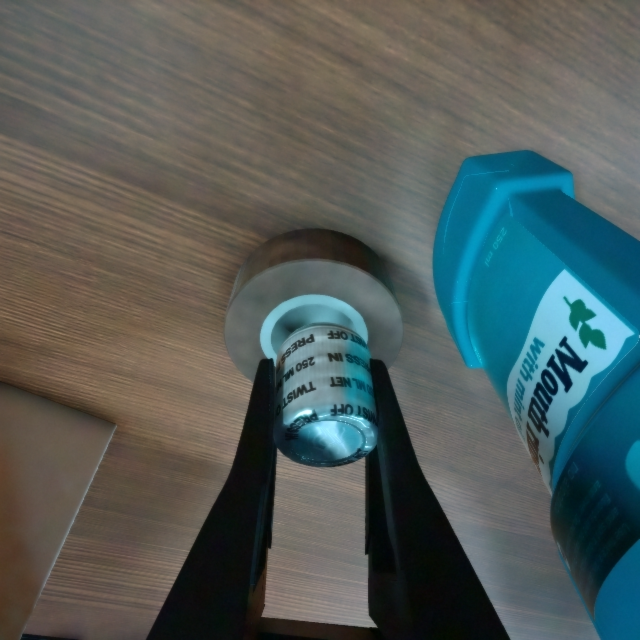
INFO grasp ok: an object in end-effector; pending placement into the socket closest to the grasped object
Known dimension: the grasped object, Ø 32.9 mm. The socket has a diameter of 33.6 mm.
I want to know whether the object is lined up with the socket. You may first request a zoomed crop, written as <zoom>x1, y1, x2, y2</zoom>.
<zoom>170, 240, 420, 490</zoom>
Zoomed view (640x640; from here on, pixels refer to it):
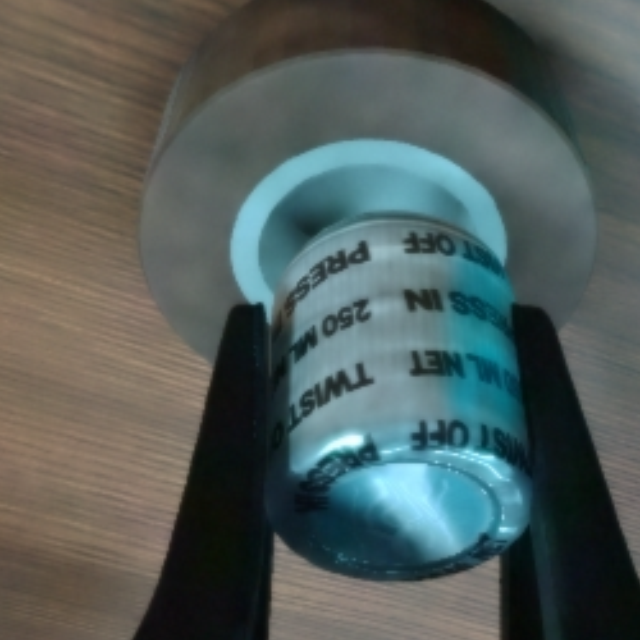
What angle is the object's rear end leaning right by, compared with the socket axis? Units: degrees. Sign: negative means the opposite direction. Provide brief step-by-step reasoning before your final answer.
Leading end at x=392, y=288
30 mm back along its center line: x=399, y=470
If it were straight, that would be at x=398, y=456
The difference has a component of 0.2 px right
At about 8.52 px/mm, that's 0.2 / 8.52 = 0.0 mm
Its rear end leans asin(0.0 / 30) = 0° that way
So: 0
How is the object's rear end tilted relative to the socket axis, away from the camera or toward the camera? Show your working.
If it were straight, the object would be seen about 41° from end-on
It's seen about 45° from end-on
Its rear end leans 45 - 41 = 4° away from the camera, so its leading end points toward the camera
So: away
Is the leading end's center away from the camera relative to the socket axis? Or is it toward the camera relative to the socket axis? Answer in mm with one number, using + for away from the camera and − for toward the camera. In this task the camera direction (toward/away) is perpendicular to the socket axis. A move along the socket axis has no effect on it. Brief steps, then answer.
Leading end at x=392, y=288, socket at x=368, y=255
Gap along the axis ≈ 13.1 mm
Pushed straight in, it lands at x=390, y=231
Its miss has a component of 24.1 px toward the camera
Scale that way ≈ 5.19 px/mm
Offset = 24.1 / 5.19 = 4.6 mm
So: -4.6
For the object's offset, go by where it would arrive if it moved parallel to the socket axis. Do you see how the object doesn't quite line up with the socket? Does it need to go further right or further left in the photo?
It needs to go further left.
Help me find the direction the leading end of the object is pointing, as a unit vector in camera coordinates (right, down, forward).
[-0.02, -0.65, 0.76]
